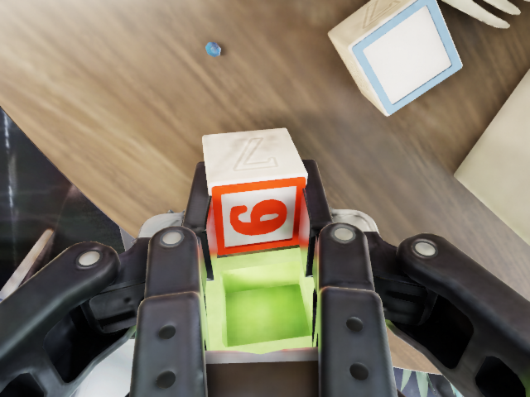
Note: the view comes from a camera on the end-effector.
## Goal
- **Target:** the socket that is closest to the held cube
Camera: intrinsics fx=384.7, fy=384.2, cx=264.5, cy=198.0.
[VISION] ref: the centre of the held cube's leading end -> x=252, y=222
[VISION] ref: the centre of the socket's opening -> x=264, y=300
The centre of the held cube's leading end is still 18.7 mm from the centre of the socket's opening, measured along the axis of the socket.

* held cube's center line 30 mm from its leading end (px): x=250, y=153
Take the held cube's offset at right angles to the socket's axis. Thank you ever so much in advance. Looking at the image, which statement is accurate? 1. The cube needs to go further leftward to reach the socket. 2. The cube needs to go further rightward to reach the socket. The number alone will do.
2
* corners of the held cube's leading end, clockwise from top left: x=208, y=201, x=283, y=192, x=302, y=246, x=215, y=258
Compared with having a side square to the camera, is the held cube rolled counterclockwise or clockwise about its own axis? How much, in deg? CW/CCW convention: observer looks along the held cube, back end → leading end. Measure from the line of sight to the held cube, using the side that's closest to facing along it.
counterclockwise, 8.4 deg
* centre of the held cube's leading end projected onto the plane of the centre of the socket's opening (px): x=256, y=254
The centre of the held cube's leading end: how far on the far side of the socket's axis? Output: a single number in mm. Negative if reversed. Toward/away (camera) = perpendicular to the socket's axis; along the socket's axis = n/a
21.8
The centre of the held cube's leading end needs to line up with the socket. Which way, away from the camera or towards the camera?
towards
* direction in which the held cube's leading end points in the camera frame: [0.00, 0.78, 0.63]
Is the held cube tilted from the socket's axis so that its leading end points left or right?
left
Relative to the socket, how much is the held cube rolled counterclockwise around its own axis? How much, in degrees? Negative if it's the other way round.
4.3
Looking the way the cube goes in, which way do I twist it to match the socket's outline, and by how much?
Clockwise, 4.3°
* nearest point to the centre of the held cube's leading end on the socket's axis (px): x=260, y=269
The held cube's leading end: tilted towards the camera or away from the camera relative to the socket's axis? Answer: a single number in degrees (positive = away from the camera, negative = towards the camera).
-3.6
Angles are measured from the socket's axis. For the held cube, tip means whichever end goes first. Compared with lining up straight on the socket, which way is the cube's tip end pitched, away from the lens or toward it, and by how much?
Toward the lens, 3.6°
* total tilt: 5.6 deg
